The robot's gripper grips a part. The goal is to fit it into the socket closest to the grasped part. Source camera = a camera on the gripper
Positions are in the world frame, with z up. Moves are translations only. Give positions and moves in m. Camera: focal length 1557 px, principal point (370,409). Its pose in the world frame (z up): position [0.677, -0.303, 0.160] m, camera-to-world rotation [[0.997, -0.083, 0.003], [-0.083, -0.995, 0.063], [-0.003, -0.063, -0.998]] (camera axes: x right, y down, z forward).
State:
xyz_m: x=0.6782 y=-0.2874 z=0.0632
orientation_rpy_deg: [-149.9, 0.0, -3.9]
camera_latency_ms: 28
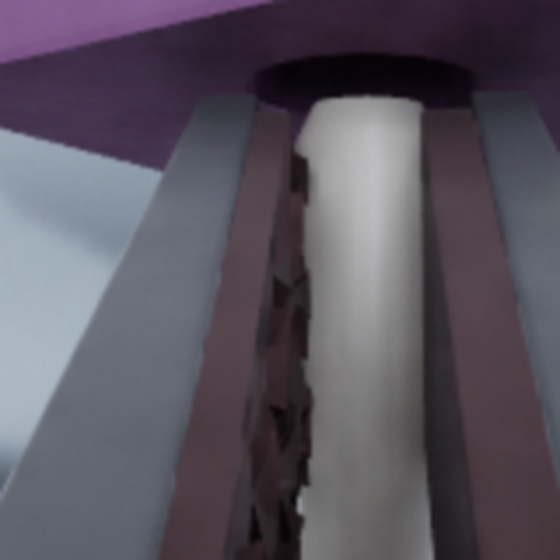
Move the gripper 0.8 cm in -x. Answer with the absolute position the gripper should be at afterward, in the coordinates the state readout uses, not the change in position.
x=0.6702 y=-0.2874 z=0.0632
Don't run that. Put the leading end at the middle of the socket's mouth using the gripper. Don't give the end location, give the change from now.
x=-0.0002 y=0.0006 z=0.0000
